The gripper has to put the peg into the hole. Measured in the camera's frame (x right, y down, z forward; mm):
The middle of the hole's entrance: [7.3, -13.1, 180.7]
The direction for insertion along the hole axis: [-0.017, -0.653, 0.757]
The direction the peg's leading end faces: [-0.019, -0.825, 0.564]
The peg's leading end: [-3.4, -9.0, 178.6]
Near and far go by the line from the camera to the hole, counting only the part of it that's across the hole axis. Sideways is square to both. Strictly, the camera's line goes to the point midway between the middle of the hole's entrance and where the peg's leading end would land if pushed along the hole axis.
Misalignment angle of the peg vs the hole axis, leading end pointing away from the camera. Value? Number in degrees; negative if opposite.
-14.9
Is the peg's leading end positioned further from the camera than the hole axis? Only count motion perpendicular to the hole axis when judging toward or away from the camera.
yes
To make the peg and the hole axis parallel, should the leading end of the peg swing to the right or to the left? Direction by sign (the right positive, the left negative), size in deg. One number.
-0.4
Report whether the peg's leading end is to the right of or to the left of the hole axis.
left
